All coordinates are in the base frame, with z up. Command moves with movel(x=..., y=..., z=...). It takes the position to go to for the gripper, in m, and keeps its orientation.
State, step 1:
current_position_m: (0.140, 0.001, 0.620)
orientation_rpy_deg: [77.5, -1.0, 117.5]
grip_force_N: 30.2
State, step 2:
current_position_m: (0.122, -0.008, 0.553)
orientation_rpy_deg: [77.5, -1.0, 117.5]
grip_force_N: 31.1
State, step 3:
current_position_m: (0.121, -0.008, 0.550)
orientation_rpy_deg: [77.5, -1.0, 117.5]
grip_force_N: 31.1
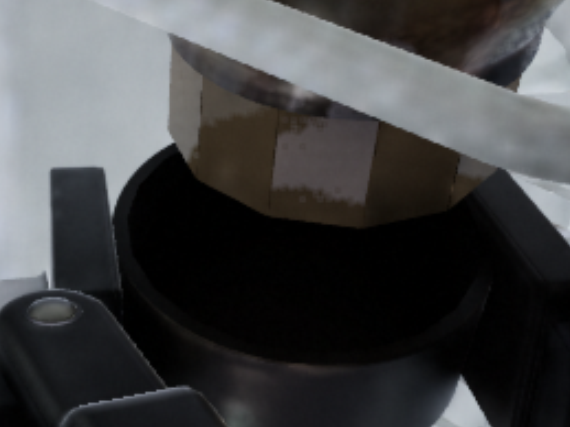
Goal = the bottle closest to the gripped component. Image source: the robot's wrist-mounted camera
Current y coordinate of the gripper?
-0.008 m
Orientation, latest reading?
[77.5, -1.0, 117.5]
